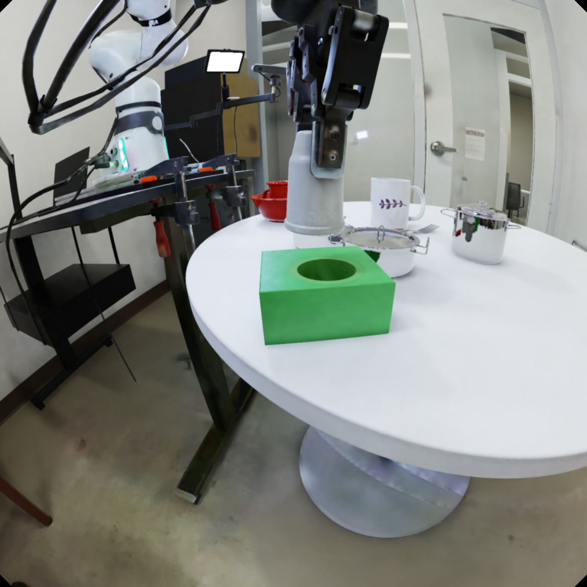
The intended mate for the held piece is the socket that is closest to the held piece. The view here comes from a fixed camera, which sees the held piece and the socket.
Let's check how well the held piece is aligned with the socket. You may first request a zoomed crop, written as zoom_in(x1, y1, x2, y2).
zoom_in(240, 170, 410, 340)
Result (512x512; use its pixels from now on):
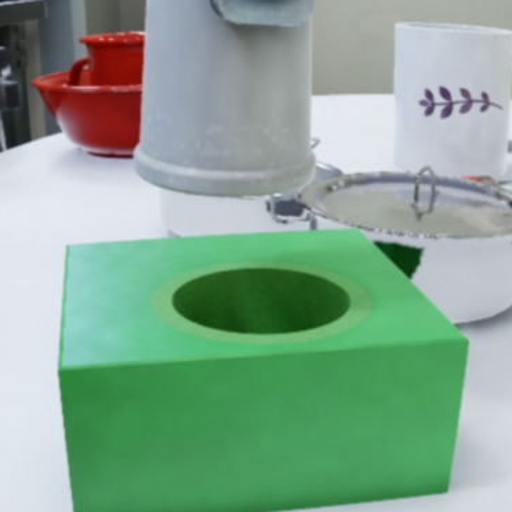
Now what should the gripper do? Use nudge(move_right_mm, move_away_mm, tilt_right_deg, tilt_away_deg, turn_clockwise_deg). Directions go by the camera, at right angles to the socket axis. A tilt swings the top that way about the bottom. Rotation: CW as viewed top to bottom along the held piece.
nudge(9.2, -3.8, -3, 4, 0)
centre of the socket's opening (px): (261, 298)
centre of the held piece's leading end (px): (224, 170)
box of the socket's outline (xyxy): [171, 268, 350, 334]
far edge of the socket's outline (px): (259, 268)
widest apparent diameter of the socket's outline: 179 px
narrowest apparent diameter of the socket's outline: 66 px
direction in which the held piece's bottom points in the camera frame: [0.00, 0.86, 0.51]
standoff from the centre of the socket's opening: 33.3 mm
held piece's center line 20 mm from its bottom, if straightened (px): (222, 91)
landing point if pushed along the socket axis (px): (226, 292)
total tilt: 5.1°
